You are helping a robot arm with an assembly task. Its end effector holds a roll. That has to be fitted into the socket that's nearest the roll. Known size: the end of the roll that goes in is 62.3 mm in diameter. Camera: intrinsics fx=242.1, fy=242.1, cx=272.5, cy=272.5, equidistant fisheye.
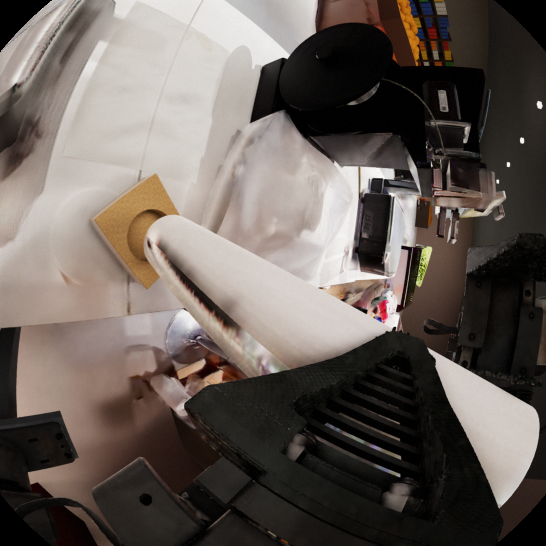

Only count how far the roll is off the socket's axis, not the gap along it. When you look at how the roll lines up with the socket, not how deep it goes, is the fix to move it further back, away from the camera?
No
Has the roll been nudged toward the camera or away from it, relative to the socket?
Away from it
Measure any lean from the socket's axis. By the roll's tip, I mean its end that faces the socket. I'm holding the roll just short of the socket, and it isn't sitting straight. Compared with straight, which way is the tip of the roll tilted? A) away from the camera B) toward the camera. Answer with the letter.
A
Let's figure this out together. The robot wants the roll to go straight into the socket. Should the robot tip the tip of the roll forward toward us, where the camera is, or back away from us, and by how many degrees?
Forward toward us, 5 degrees.
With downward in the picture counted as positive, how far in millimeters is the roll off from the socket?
+3.4 mm
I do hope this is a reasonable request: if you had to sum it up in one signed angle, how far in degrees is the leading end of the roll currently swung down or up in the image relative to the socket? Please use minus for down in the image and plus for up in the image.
+12°
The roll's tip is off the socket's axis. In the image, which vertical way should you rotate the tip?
Down
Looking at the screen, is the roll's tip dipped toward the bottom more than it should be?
No
